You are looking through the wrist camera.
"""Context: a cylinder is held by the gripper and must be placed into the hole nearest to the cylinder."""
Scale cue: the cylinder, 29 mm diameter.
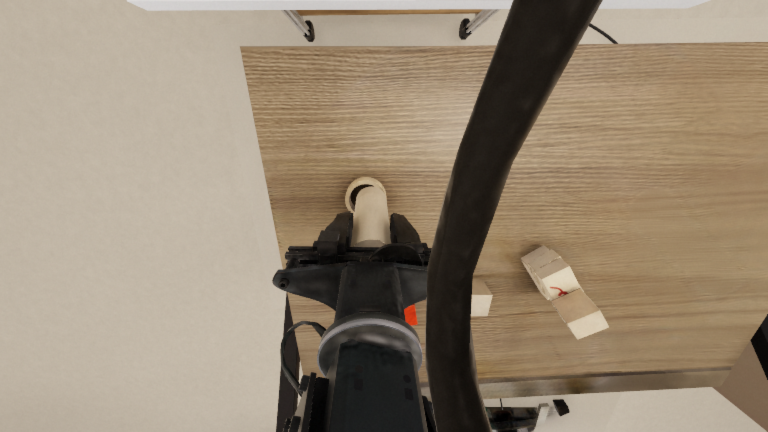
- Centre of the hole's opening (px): (365, 200)
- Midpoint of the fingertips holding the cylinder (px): (371, 225)
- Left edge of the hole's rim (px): (349, 199)
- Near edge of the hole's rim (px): (366, 184)
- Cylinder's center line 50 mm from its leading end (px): (371, 226)
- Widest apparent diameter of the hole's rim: 33 px
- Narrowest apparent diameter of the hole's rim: 31 px
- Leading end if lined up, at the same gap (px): (365, 202)
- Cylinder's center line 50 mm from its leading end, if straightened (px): (370, 220)
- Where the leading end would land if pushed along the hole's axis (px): (371, 198)

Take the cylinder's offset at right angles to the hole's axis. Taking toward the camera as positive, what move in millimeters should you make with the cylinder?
-2.1 mm

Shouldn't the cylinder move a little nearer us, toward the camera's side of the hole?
No

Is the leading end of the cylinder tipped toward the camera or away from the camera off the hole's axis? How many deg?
Toward, 7°

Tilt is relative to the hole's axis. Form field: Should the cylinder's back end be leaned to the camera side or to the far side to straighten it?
The back end should be leaned 7° to the camera side.

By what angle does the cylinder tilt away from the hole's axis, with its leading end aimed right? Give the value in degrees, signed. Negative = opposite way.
-1
